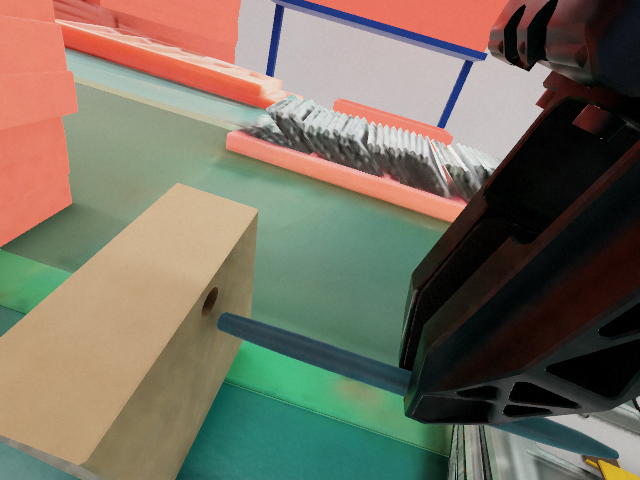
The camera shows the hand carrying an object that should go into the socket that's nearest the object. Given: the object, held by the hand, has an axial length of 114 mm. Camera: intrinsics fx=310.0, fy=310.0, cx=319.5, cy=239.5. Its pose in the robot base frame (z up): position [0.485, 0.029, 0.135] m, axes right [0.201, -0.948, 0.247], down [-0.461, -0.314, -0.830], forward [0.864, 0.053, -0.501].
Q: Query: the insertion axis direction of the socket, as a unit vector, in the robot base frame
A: [0.00, 1.00, 0.00]
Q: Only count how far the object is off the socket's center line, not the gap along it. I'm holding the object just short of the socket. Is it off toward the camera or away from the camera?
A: It's off away from the camera.
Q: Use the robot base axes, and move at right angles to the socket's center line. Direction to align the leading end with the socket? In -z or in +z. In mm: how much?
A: +z, 6.4 mm
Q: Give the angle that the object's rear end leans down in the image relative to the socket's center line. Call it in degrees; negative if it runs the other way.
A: -1
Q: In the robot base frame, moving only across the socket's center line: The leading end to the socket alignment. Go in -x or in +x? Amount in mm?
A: -x, 1.0 mm
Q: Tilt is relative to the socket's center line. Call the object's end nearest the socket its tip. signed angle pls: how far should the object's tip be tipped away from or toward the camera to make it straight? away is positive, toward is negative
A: +2°
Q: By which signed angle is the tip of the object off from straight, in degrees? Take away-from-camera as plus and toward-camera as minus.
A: -2°
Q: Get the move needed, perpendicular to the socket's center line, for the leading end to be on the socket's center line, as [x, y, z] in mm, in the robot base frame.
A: [-1.0, 0.0, 6.4]
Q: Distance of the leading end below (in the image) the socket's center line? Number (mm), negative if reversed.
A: 3.5
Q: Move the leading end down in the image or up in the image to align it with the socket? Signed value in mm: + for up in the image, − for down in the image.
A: 3.5
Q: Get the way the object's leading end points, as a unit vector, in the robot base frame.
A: [-0.03, 1.00, 0.02]
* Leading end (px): (219, 319)
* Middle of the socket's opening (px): (210, 302)
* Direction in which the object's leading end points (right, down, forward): [-0.95, -0.32, 0.02]
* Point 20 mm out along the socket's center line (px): (281, 327)
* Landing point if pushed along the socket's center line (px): (210, 316)
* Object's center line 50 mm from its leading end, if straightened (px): (392, 380)
